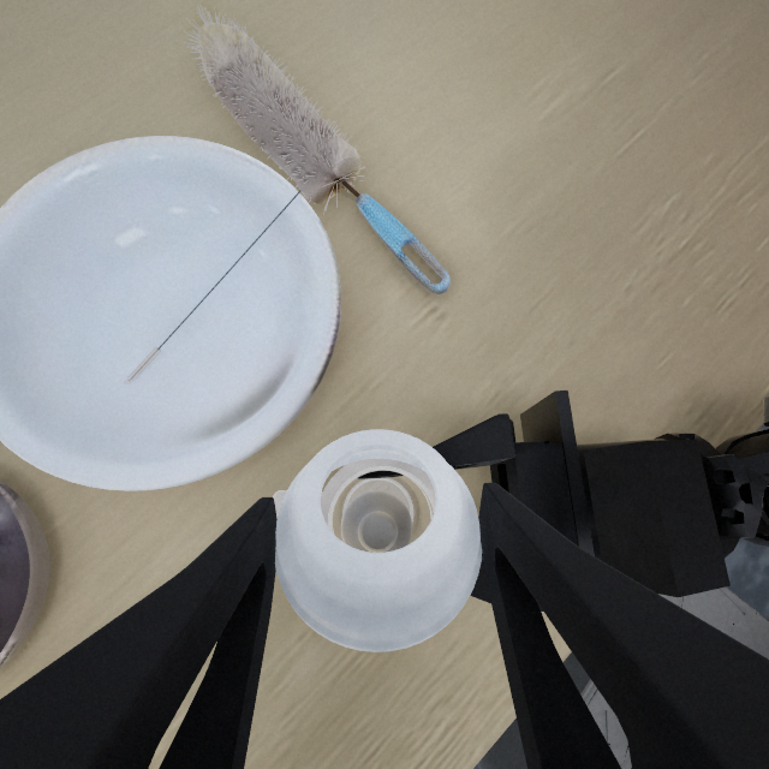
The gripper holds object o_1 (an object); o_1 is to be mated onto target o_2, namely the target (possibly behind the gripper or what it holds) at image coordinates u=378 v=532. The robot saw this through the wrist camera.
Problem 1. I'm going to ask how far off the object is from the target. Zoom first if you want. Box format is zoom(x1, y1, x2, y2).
zoom(150, 410, 480, 740)
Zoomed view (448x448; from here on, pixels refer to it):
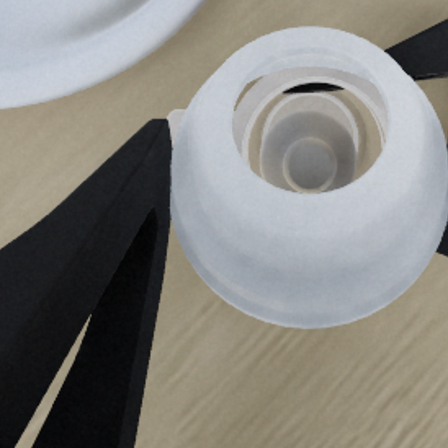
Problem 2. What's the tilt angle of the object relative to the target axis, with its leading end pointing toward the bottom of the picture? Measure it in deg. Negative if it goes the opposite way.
26.9
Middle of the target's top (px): [310, 166]
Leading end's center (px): [310, 173]
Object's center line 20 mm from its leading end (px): [310, 125]
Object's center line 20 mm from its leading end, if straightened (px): [312, 184]
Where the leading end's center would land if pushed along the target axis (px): [308, 164]
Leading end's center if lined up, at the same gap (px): [312, 175]
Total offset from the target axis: 1 mm
